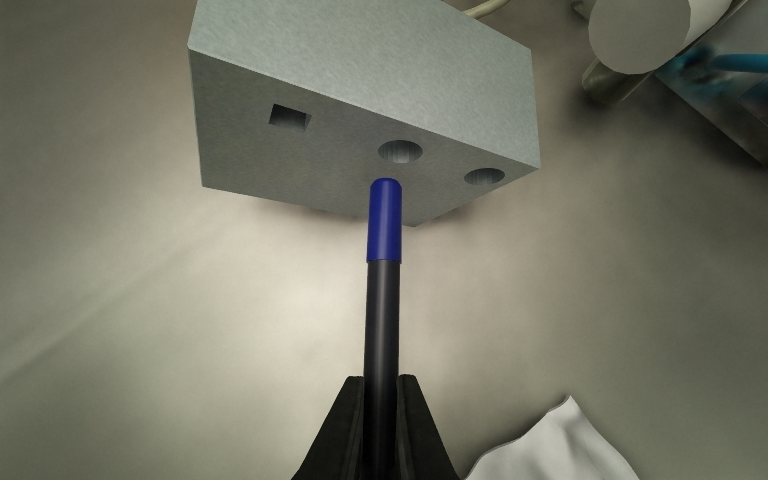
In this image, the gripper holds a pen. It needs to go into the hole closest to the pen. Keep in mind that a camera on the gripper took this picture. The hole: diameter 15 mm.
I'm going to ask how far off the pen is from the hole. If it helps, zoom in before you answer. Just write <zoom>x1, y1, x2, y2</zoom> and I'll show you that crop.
<zoom>300, 90, 520, 310</zoom>
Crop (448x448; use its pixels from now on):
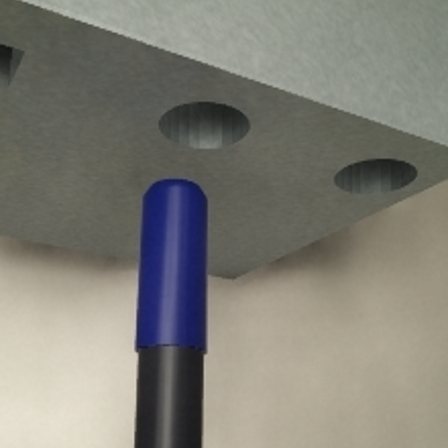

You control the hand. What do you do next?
Move the pen 4.5 mm right and 5.2 mm toward the camera. Then slide it straight in.

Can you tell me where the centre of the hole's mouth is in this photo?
(204, 126)

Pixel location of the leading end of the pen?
(175, 190)

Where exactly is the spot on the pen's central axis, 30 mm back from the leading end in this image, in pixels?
(170, 364)

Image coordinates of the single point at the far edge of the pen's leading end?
(175, 202)

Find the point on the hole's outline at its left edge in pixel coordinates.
(158, 125)

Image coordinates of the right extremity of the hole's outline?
(249, 128)

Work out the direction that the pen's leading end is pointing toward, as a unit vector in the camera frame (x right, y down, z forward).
[0.03, -0.97, 0.26]

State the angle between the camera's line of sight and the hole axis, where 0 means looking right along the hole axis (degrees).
60°

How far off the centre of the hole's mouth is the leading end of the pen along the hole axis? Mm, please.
9.2 mm

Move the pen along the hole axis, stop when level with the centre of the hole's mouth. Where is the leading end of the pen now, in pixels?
(177, 141)

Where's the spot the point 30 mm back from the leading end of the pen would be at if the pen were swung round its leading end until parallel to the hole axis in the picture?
(167, 364)

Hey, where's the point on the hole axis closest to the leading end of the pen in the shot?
(202, 177)
